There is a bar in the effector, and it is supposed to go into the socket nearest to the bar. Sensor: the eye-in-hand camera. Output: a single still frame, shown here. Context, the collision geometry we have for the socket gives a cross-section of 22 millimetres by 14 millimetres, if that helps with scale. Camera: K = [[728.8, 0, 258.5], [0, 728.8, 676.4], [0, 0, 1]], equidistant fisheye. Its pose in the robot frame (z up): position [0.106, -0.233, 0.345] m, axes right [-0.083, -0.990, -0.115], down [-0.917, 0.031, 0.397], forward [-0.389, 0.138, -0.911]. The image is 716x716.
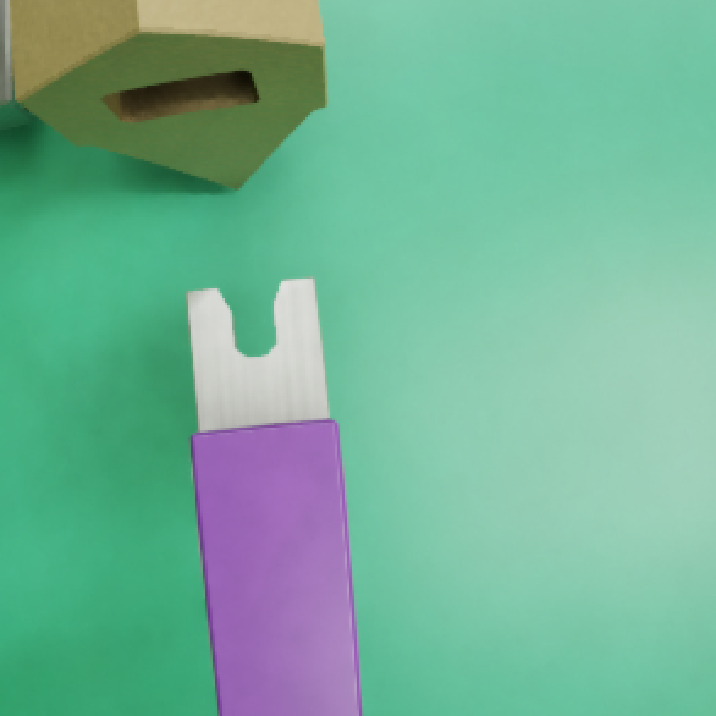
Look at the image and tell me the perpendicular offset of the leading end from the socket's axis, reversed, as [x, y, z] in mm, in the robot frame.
[-0.1, 7.5, -3.9]
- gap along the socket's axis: 33.1 mm
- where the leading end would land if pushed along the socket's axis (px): (227, 80)
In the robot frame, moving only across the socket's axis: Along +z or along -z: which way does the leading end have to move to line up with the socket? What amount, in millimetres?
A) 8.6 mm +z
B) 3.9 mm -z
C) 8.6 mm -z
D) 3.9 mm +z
B
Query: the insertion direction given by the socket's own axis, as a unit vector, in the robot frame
[1.00, 0.02, 0.00]
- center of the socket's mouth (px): (182, 97)
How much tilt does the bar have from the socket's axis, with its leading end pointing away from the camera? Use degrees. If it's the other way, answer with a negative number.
11
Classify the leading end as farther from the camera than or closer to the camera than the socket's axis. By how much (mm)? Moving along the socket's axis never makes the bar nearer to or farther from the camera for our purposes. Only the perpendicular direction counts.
5.0 mm closer
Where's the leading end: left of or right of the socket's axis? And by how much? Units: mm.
6.8 mm right
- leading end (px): (250, 287)
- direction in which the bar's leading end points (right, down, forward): [-0.10, -0.97, -0.20]
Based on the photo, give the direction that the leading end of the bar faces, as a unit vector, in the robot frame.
[0.98, 0.04, -0.19]
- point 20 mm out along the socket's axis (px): (194, 214)
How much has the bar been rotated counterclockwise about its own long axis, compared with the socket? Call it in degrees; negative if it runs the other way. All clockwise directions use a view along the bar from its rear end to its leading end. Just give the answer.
-3
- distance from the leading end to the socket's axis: 8.4 mm
